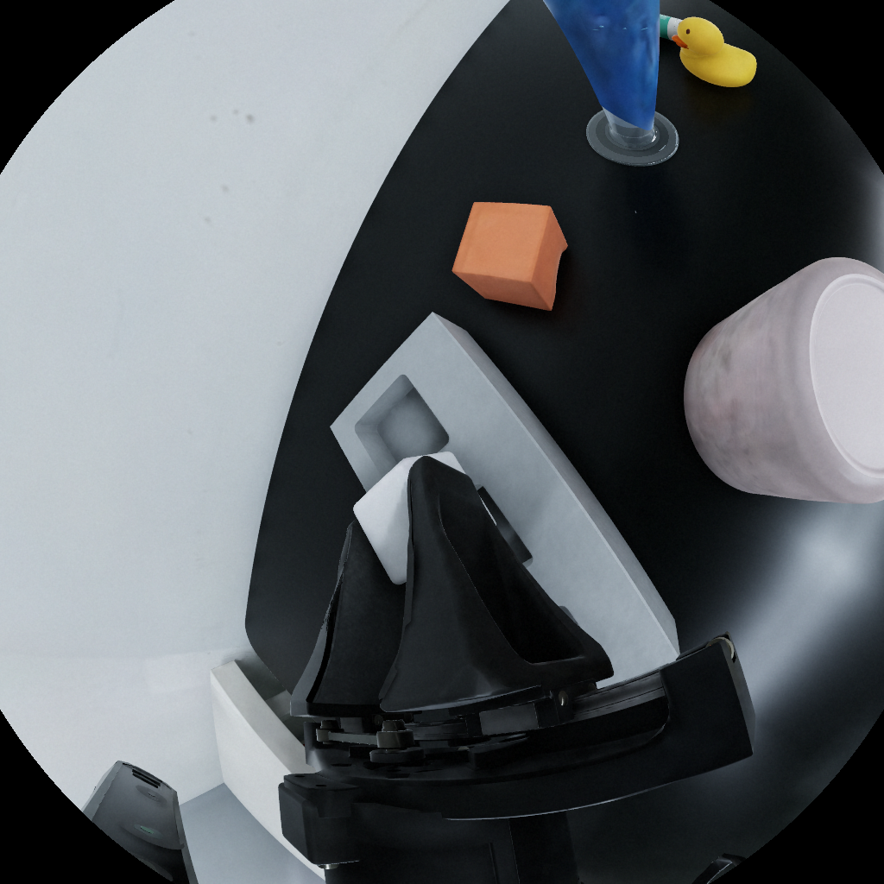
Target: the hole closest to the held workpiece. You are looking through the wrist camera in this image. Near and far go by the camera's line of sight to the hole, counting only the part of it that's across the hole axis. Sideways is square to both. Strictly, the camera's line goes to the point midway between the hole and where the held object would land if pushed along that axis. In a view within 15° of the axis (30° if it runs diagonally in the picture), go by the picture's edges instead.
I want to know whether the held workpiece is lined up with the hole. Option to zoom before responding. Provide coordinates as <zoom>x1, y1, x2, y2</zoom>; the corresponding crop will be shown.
<zoom>310, 350, 680, 720</zoom>
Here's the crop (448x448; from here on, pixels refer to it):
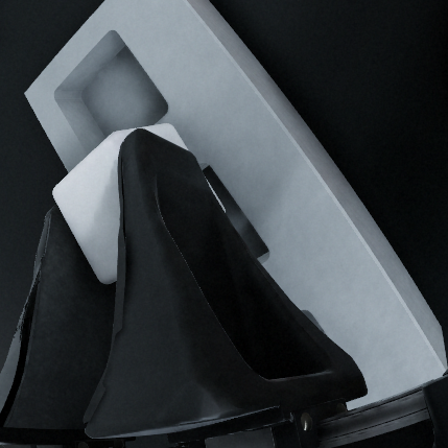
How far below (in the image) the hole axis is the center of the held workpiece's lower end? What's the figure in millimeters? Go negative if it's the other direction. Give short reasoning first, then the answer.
Leading end at [164, 193], hole at [195, 237]
Gap along the axis ≈ 7.5 mm
Pushed straight in, it lands at [176, 188]
Its miss has a component of 52.4 px toward the top of the picture
Scale that way ≈ 3.06 px/mm
Offset = 52.4 / 3.06 = 17.1 mm
=> -17.1
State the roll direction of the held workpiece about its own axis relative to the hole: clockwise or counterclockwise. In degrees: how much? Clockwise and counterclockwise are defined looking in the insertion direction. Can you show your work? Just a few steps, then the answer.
Across its leading end, its midline runs from [139, 150] to [191, 237]
Matched to the hole, that would run from [138, 151] to [192, 236]
So it's rolled about 2° clockwise
=> 2° clockwise
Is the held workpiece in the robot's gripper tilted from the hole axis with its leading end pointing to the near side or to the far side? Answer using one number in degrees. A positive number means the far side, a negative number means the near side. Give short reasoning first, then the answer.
If it were straight, the held workpiece would be seen about 31° from end-on
It's seen about 37° from end-on
Its back end leans 37 - 31 = 6° to the far side, so its leading end points to the near side
=> -6
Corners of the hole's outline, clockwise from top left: [127, 219], [206, 158], [273, 256], [184, 306]
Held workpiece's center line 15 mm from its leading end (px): [134, 204]
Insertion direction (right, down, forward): [0.49, -0.02, 0.87]
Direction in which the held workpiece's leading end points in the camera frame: [0.58, -0.06, 0.81]
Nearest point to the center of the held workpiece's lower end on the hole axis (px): [185, 244]
